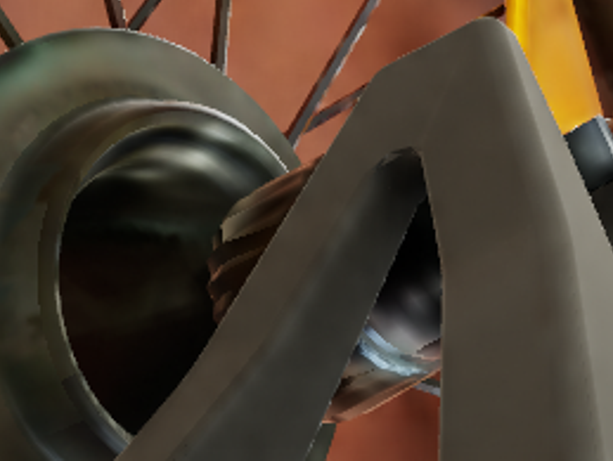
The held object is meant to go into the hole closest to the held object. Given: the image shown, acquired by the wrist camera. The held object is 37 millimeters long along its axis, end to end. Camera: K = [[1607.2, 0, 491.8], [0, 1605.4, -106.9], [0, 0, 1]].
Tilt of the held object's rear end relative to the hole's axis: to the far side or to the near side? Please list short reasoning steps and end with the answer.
If it were straight, the held object would be seen about 45° from end-on
It's seen about 54° from end-on
Its rear end leans 54 - 45 = 9° to the far side, so its leading end points to the near side
So: Far side
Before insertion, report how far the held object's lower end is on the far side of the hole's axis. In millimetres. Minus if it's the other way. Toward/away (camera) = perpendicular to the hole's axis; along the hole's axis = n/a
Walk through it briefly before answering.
Leading end at (283, 314), hole at (202, 284)
Gap along the axis ≈ 8.0 mm
Pushed straight in, it lands at (229, 329)
Its miss has a component of 15.3 px to the far side
Scale that way ≈ 7.51 px/mm
Offset = 15.3 / 7.51 = 2.0 mm
So: 2.0
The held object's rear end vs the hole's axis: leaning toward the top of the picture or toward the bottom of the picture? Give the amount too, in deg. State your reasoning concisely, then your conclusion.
Leading end at (283, 314)
30 mm back along its center line: (522, 182)
If it were straight, that would be at (519, 251)
The difference has a component of 66.2 px toward the top of the picture
At about 11.37 px/mm, that's 66.2 / 11.37 = 5.8 mm
Its rear end leans asin(5.8 / 30) = 11° that way, so its leading end points toward the bottom of the picture
So: Up, 11°
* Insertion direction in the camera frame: [-0.76, 0.33, 0.56]
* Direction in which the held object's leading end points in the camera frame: [-0.78, 0.50, 0.38]
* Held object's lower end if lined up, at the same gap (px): (256, 268)
